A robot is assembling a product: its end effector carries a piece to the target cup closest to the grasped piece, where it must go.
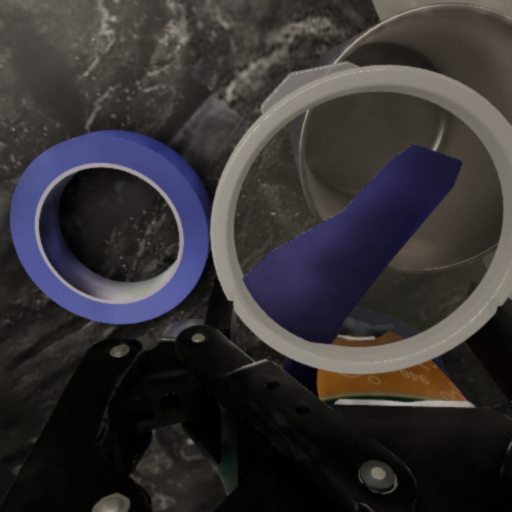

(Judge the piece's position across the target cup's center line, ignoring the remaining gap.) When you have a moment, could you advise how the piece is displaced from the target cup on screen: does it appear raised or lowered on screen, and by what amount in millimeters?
Lowered, 22 mm

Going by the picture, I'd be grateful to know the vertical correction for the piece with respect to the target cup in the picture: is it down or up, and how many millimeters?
Up, 22 mm

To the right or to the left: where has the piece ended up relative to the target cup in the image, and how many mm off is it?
To the left, 26 mm

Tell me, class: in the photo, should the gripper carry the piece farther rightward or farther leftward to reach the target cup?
It should carry it farther rightward.

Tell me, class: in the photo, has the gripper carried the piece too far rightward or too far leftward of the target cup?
It has carried it too far leftward.
